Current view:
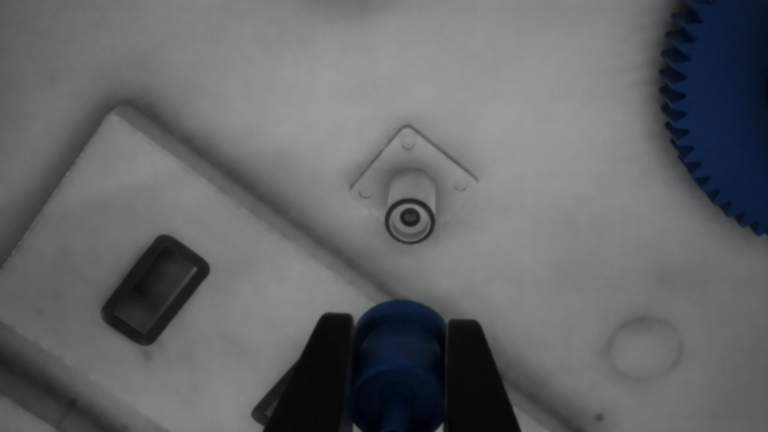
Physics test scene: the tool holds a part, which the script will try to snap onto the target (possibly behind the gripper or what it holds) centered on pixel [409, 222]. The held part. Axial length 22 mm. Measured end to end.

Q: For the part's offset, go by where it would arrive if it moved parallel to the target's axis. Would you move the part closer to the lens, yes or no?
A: Yes
